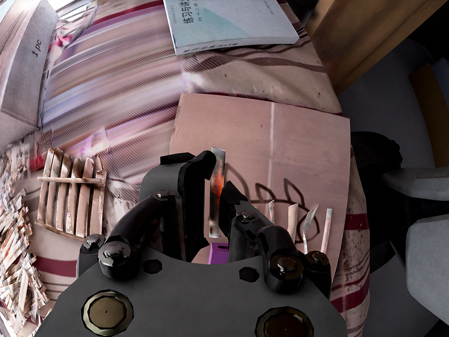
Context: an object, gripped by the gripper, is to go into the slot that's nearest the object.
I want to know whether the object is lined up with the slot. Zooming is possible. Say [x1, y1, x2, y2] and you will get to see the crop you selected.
[160, 180, 260, 280]
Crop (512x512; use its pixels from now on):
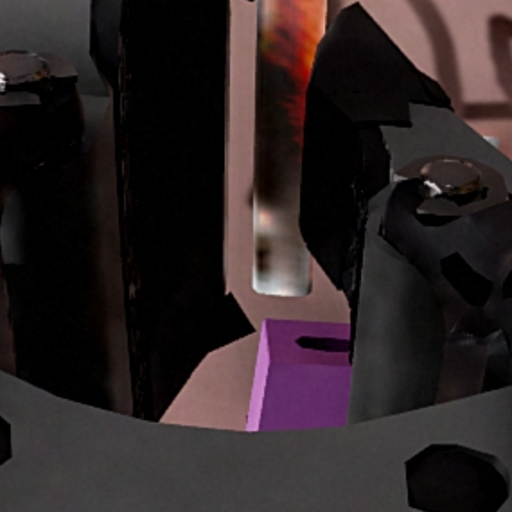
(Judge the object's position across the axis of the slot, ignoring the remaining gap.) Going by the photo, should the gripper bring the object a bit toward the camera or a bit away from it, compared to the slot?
A bit away from the camera, 0.8 mm.
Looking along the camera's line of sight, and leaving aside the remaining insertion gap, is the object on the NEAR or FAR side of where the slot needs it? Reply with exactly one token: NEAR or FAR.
NEAR
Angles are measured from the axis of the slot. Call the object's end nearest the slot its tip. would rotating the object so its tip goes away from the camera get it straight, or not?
no
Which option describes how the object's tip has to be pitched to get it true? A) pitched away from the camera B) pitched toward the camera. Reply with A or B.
B
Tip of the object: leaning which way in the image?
Right
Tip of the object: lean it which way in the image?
Left
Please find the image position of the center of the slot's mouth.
(327, 344)
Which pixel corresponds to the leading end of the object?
(282, 291)
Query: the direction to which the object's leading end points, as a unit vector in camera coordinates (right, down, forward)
[-0.06, 0.94, 0.34]
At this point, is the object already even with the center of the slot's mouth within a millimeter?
No
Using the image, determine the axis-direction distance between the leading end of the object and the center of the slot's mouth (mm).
8.6
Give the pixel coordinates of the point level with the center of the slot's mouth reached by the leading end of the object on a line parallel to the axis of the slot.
(274, 338)
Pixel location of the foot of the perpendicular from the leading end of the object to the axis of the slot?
(336, 298)
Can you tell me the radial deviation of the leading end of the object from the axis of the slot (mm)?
8.0
